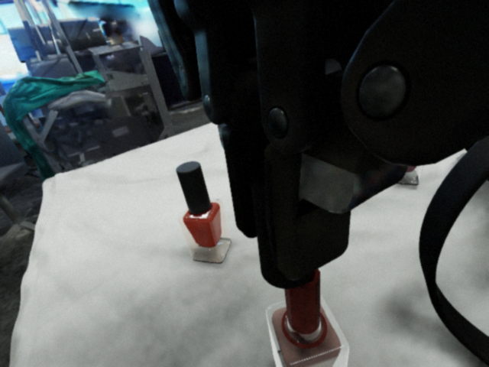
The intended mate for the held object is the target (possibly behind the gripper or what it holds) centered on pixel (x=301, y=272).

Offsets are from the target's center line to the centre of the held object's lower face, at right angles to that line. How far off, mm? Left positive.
5.2 mm
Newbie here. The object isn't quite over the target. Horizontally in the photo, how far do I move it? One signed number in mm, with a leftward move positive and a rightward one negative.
-5.2 mm
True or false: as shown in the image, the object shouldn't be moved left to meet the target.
True
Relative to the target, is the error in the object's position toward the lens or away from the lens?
Toward the lens
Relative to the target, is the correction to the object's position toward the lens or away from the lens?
Away from the lens
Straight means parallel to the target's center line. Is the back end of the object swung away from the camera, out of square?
Yes
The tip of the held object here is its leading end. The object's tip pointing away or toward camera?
toward
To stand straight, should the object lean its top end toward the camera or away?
toward
